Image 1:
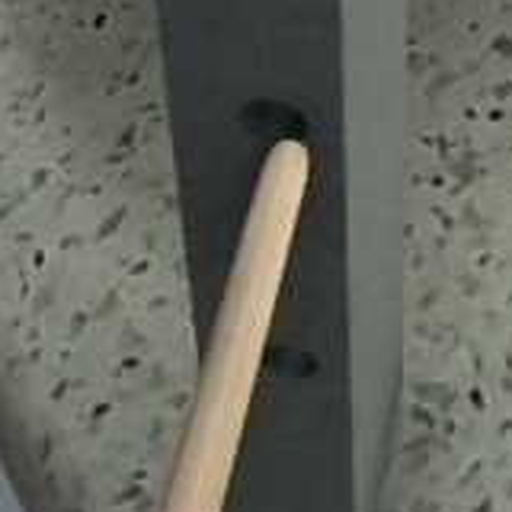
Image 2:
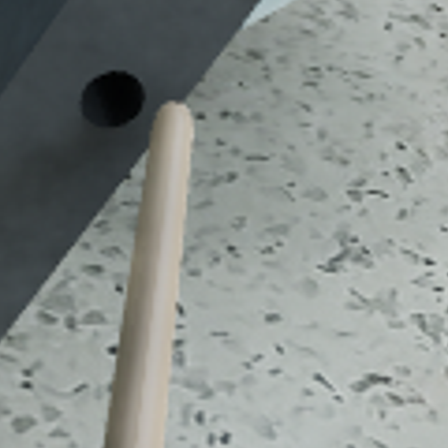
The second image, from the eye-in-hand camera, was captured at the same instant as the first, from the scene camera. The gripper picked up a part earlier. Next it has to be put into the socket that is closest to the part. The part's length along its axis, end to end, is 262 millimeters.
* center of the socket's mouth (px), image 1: x=273, y=121
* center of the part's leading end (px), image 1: x=293, y=142
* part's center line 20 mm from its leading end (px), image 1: x=224, y=386
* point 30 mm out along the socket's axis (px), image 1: x=183, y=443
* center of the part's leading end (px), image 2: x=174, y=107
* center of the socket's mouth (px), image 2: x=112, y=100
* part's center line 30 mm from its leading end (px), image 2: x=138, y=404
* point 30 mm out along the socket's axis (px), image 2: x=183, y=319
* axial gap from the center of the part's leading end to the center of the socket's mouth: 4.7 mm
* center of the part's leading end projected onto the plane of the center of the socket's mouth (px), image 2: x=163, y=78
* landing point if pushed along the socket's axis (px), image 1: x=305, y=96

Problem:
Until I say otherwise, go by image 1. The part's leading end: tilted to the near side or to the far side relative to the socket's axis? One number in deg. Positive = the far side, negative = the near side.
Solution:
-24

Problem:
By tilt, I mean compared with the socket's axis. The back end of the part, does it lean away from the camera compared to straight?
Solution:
Yes

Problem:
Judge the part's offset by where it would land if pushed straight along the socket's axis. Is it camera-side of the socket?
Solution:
Yes.

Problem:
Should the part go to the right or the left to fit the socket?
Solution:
It should go to the left.

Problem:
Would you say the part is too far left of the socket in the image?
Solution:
No

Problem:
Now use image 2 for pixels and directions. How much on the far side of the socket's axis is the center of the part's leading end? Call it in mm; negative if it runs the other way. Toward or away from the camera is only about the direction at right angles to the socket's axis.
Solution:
-0.5

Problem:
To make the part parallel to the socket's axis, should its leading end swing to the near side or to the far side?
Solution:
far side
